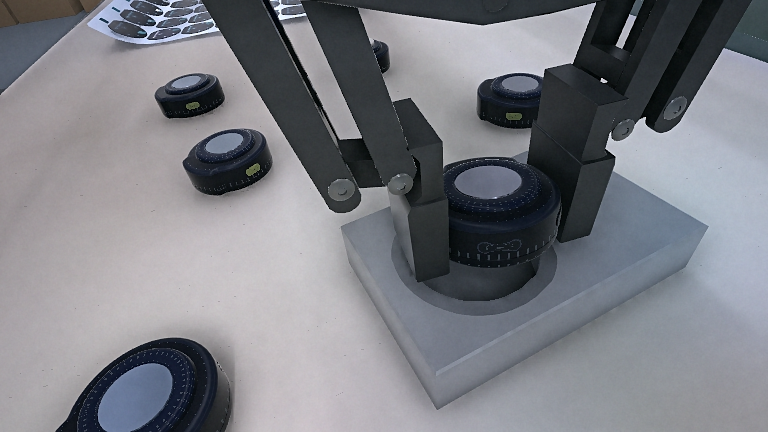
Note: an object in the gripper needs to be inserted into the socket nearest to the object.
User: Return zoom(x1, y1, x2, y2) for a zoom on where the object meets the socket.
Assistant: zoom(340, 92, 680, 432)
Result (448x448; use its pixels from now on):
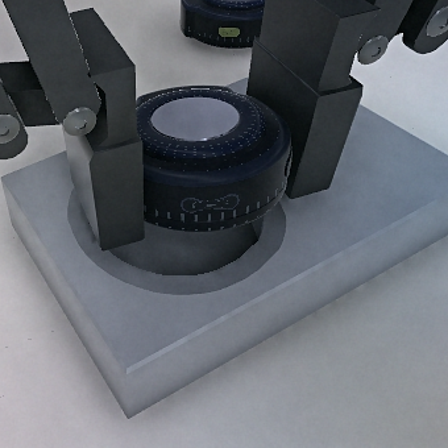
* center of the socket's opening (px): [171, 202]
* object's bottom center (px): [194, 174]
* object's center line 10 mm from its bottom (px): [193, 125]
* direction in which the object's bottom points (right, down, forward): [0.15, 0.83, 0.54]
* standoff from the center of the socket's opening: 4.9 mm
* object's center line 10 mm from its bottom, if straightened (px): [198, 130]
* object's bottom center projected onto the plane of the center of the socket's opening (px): [192, 194]

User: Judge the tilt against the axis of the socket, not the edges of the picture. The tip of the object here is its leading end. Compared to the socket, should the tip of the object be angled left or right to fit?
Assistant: Left.

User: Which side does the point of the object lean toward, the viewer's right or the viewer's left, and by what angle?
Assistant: The viewer's right, 4°

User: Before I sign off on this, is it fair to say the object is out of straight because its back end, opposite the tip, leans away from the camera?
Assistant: Yes

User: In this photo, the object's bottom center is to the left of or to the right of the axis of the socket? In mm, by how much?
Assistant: right, 3.6 mm

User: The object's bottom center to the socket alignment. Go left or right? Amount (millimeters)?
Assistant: left, 3.6 mm

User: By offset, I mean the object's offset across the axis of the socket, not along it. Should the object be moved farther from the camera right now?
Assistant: No

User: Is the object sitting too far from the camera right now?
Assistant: Yes
